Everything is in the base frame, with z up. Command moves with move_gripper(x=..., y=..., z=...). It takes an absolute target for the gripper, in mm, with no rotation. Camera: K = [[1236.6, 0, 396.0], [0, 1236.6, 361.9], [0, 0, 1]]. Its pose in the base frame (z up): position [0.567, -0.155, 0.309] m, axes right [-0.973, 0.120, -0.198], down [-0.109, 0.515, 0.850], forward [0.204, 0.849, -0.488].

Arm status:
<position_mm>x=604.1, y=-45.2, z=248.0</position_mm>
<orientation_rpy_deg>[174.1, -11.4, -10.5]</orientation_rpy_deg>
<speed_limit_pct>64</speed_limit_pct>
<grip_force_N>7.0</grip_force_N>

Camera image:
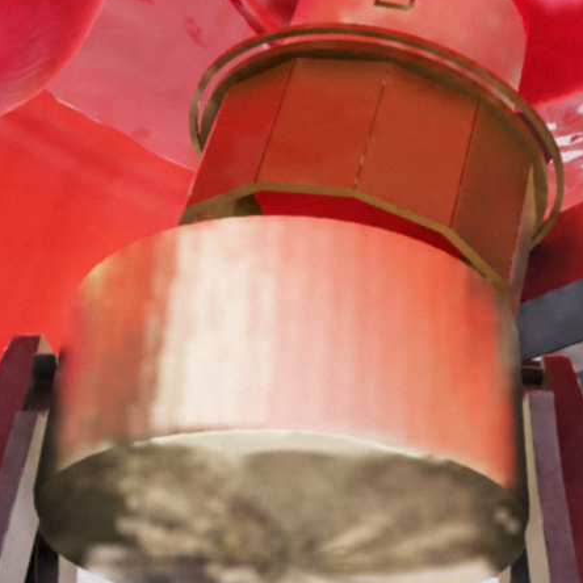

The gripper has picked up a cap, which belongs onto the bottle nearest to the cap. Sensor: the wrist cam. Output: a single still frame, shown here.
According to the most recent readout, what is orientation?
[174.1, -11.4, -10.5]
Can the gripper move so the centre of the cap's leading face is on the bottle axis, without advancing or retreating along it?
move_gripper(x=603.7, y=-35.7, z=248.0)
